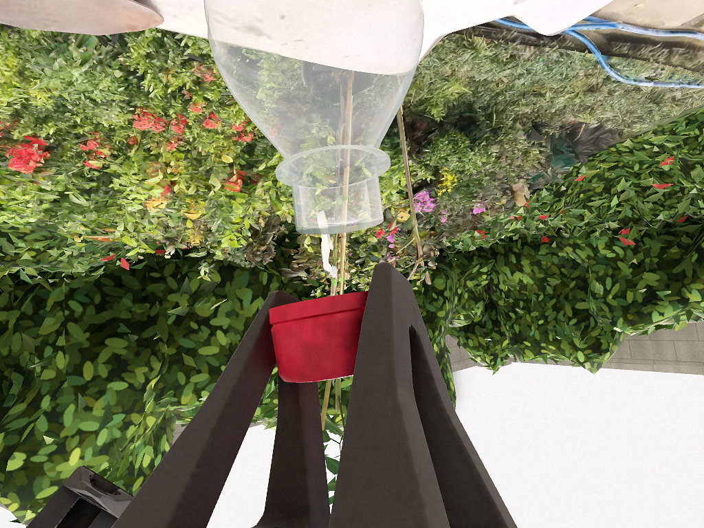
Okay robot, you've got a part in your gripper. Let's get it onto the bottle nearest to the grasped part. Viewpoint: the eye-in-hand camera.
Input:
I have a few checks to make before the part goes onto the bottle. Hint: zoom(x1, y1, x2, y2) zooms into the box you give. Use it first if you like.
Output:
zoom(170, 140, 470, 440)
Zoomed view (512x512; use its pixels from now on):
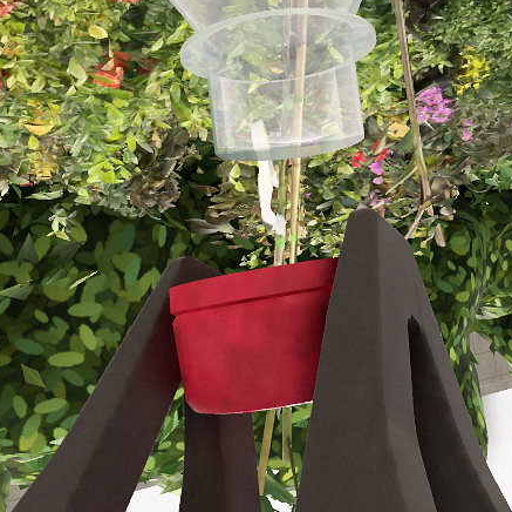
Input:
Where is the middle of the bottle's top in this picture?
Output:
[290, 145]
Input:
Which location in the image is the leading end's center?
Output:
[274, 272]
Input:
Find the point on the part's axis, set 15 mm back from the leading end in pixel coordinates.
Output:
[290, 372]
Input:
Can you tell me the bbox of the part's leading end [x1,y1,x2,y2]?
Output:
[168, 253, 378, 290]
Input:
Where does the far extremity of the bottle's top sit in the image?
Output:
[290, 158]
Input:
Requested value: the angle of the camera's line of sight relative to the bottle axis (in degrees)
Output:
79 degrees
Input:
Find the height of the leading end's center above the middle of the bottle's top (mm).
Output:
20.7 mm
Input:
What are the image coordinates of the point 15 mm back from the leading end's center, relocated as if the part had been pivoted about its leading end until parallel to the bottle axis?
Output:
[285, 372]
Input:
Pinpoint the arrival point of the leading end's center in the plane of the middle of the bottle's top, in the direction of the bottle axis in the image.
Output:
[259, 139]
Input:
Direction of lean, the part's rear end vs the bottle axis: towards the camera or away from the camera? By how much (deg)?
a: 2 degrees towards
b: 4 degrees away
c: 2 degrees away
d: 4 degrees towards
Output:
a
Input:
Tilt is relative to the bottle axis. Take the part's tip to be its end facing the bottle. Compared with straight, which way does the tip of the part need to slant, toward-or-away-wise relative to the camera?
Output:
Toward the camera
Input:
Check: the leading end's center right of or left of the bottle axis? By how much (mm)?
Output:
left, 4.8 mm
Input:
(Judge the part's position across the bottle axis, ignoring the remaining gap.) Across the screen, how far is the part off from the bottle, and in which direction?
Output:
4.8 mm to the left
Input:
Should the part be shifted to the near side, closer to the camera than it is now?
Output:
No
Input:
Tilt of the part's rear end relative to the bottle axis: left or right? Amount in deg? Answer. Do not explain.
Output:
right, 3 degrees
